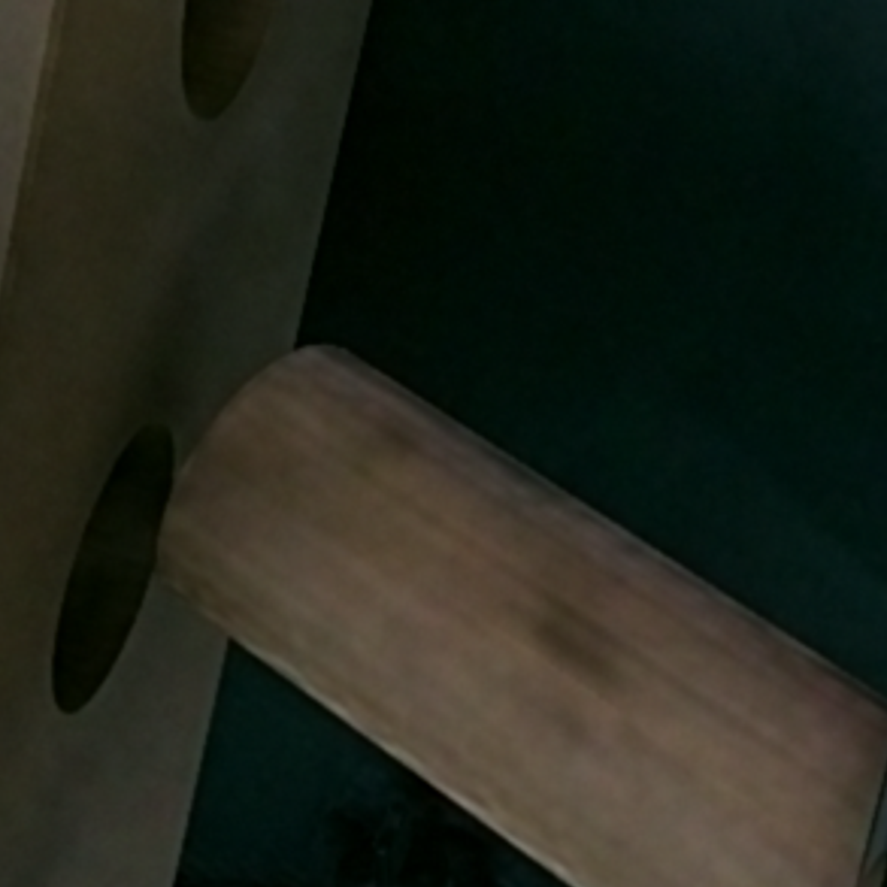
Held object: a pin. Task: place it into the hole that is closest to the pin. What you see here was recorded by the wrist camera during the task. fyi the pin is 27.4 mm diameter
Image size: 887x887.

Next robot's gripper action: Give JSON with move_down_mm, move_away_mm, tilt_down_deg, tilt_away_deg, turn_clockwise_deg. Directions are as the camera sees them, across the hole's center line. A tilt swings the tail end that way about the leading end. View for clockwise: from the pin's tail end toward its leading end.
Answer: {"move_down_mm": 12.6, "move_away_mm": 7.6, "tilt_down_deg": -17, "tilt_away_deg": 13, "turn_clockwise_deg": 0}
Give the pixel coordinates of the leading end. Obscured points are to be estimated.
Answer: (253, 466)
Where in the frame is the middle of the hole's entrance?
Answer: (116, 566)
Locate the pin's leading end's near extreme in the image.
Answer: (196, 433)
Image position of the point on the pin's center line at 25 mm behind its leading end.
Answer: (465, 611)
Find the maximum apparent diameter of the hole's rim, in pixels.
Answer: 309
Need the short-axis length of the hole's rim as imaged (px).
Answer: 79
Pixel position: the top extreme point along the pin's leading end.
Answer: (332, 341)
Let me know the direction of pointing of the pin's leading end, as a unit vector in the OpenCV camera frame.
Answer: [-0.79, -0.49, 0.36]
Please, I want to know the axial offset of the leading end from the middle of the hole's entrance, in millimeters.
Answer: 11.6
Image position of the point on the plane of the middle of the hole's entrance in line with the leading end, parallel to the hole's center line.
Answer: (136, 432)
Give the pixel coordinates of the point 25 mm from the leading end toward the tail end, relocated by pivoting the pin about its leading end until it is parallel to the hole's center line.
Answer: (510, 541)
